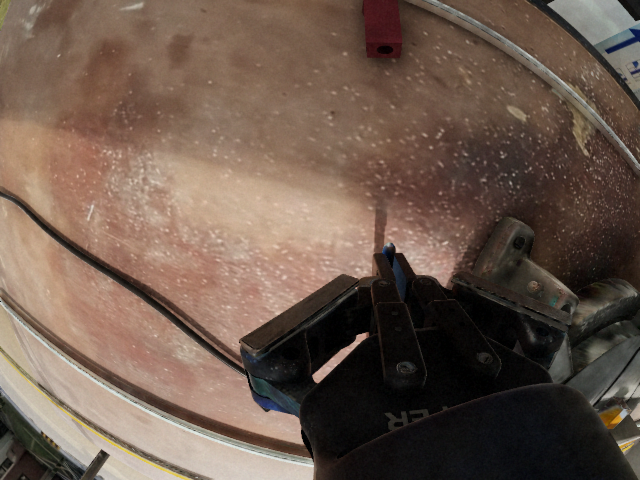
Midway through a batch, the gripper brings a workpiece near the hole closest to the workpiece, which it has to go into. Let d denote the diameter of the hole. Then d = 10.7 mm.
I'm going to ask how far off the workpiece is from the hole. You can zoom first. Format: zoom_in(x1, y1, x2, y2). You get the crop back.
zoom_in(240, 0, 570, 330)
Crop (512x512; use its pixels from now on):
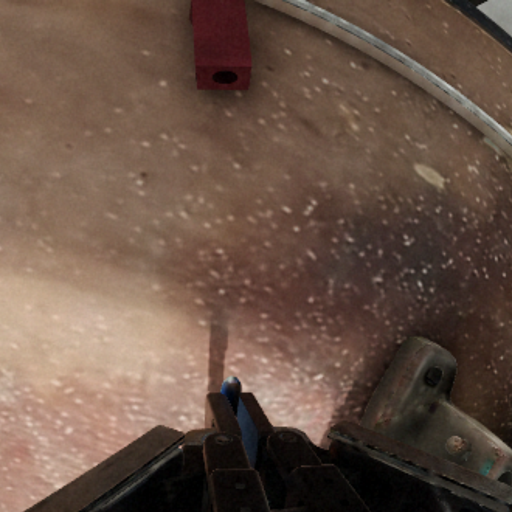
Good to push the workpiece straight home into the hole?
No. Swing the workpiece's back end 4° to the right and 28° toward the viewer, pivoting on its leading end. Move the workpiece 2 mm to the left. Then push it straight in.
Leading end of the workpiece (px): (232, 379)
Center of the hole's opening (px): (225, 77)
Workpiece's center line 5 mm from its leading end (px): (231, 390)
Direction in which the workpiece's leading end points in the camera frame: [-0.03, -0.83, -0.56]
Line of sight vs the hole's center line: 56°
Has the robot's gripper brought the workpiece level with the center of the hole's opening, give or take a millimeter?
No
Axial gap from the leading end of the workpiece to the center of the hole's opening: 125 mm
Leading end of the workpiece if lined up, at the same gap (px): (227, 379)
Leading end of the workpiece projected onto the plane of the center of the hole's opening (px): (229, 77)
